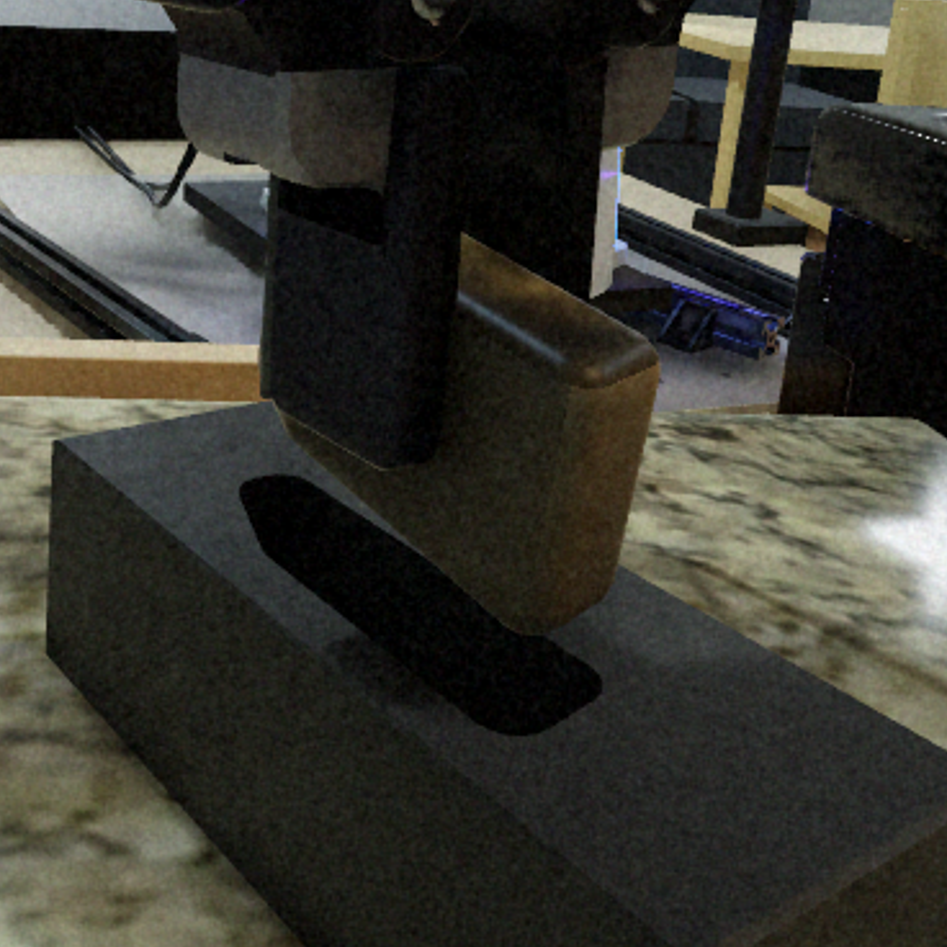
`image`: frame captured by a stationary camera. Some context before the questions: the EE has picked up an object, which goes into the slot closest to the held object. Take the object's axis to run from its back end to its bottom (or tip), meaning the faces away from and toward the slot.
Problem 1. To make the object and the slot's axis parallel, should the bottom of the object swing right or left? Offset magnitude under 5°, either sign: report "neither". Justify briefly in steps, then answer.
Bottom at (393, 486)
10 mm back along its center line: (407, 402)
If it were straight, that would be at (402, 397)
The difference has a component of 6.0 px right
At about 9.69 px/mm, that's 6.0 / 9.69 = 0.6 mm
Its back end leans asin(0.6 / 10) = 3° that way, so its bottom points left
Final answer: neither

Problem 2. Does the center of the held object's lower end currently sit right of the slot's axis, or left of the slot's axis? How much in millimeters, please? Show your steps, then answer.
Bottom at (393, 486), slot at (379, 582)
Gap along the axis ≈ 10.9 mm
Pushed straight in, it lands at (384, 580)
Its miss has a component of 5.3 px right
Scale that way ≈ 9.36 px/mm
Offset = 5.3 / 9.36 = 0.6 mm
Final answer: Right, 0.6 mm

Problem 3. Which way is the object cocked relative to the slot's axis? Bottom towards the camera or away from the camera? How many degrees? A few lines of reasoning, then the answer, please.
If it were straight, the object would be seen about 66° from end-on
It's seen about 60° from end-on
Its back end leans 66 - 60 = 6° towards the camera, so its bottom points away from the camera
Final answer: Away, 6°

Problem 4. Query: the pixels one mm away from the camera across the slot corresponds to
4.5

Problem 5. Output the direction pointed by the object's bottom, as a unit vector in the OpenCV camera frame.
[-0.13, 0.94, 0.33]

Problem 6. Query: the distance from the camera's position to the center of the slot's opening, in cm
15.0 cm

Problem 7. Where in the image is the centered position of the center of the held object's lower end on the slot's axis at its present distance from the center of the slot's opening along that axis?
(388, 488)

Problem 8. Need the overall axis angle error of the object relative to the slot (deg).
7°

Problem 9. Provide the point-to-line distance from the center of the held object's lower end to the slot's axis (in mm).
0.8 mm
